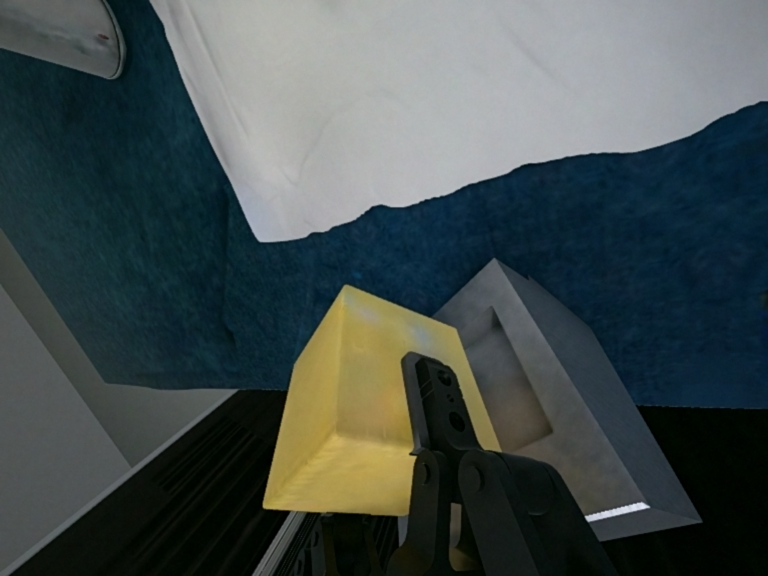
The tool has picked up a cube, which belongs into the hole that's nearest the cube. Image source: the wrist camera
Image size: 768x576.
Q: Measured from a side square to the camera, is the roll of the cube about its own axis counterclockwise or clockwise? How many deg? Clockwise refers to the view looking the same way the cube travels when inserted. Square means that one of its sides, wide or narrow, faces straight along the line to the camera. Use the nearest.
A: 33 degrees counterclockwise
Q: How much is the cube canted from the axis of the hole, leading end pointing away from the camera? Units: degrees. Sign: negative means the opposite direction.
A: 0
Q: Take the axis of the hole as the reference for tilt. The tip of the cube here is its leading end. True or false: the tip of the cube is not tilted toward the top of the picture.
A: False
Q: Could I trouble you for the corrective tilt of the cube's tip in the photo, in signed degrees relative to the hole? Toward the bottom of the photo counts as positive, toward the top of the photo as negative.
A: +4°
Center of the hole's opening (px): [463, 390]
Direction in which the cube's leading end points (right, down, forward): [0.85, 0.37, 0.37]
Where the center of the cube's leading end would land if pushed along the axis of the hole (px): [454, 423]
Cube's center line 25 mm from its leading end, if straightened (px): [394, 403]
